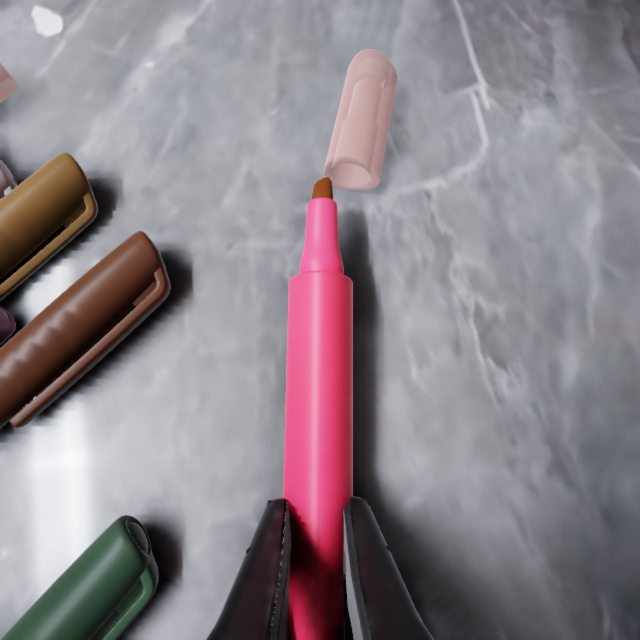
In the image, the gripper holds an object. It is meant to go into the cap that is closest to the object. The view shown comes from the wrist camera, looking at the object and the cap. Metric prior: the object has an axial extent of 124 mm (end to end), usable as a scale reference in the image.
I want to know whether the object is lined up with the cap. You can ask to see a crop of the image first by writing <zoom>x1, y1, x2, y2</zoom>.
<zoom>240, 50, 470, 280</zoom>
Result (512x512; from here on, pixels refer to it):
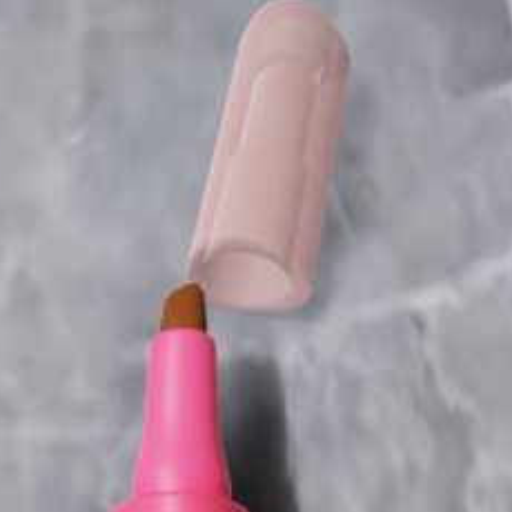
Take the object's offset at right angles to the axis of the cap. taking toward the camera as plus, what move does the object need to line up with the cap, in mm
-9 mm
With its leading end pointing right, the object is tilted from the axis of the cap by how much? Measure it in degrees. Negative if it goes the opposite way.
-11
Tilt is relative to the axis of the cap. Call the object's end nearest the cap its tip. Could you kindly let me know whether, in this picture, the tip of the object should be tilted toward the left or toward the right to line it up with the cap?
The tip should be tilted toward the right.
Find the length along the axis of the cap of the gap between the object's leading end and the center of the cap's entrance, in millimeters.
8
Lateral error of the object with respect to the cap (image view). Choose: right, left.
Left
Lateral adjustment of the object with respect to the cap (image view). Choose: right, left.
Right
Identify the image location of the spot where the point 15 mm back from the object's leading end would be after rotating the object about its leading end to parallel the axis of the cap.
[160, 402]
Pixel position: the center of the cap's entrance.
[245, 280]
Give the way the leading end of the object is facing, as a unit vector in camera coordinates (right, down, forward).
[0.01, -0.98, 0.18]
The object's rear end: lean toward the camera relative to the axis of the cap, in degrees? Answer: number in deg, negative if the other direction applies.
-4
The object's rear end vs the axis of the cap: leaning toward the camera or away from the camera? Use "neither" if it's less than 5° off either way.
neither
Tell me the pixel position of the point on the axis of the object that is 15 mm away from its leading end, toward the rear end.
[186, 409]
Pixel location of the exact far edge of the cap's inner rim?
[238, 303]
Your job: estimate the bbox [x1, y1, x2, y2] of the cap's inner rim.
[202, 253, 288, 305]
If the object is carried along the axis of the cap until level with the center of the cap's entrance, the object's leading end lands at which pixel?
[201, 223]
